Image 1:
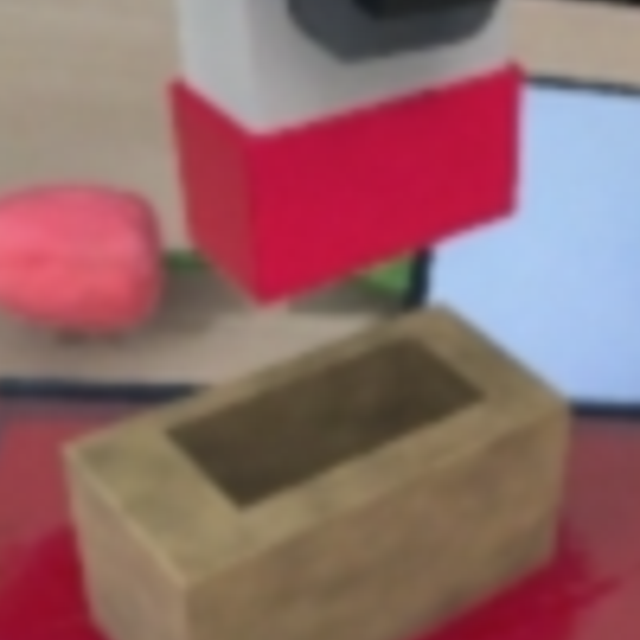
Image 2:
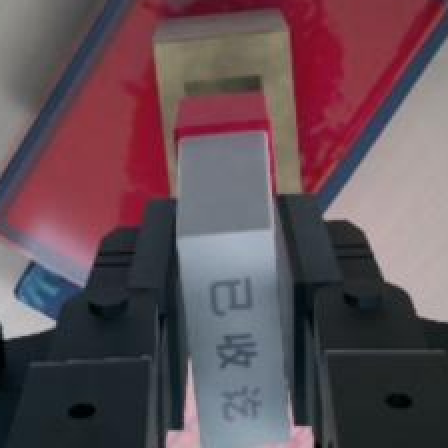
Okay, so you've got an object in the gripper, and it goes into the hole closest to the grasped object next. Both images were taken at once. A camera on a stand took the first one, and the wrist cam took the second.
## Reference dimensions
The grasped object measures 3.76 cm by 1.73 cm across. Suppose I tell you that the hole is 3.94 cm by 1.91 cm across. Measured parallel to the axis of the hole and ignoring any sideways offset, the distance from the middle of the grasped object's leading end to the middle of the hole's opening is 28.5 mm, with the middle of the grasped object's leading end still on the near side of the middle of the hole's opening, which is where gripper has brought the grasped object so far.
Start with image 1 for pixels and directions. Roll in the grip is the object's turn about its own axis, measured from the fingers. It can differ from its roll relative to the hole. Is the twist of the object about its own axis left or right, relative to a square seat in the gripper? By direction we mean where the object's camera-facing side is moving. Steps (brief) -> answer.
Across its leading end, its midline runs from (223, 275) to (477, 188)
Square in the fingers, that would run from (218, 271) to (483, 192)
So it's rolled about 4° right
Answer: right
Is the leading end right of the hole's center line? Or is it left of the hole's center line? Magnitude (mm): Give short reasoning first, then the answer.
Leading end at (360, 228), hole at (333, 413)
Gap along the axis ≈ 28.5 mm
Pushed straight in, it lands at (360, 403)
Its miss has a component of 26.6 px right
Scale that way ≈ 7.43 px/mm
Offset = 26.6 / 7.43 = 3.6 mm
Answer: right, 3.6 mm
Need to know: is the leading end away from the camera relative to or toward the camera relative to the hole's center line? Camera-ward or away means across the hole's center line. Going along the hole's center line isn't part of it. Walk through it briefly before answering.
Image 1: leading end at (360, 228), hole at (333, 413)
Image 2: leading end at (229, 182), hole at (228, 160)
Let g be the gap along the axis, d the offset away from image 1's camera, and s the offset to the right in image 1
s ≈ 3.6 mm
In image 1 it looks 23.4 mm out along the axis: 0.78 g + 0.63 d - 0.01 s = 23.4
In image 2 it looks 0.0 mm across the axis (right is positive): -0.86 d + 0.51 s = 0.0
Solving: g = 28.3 mm, d = 2.1 mm
Answer: away
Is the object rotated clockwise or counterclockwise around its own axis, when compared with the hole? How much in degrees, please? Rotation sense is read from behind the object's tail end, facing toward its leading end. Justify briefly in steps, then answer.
Across its leading end, its midline runs from (223, 275) to (477, 188)
Matched to the hole, that would run from (223, 276) to (477, 188)
So it's rolled about 0°
Answer: 0°
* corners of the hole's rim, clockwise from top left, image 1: (162, 431), (410, 333), (489, 397), (239, 511)
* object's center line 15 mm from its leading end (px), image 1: (356, 121)
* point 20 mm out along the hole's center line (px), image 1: (331, 293)
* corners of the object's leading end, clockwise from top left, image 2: (177, 97), (264, 89), (278, 262), (196, 269)
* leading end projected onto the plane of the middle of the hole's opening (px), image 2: (227, 143)
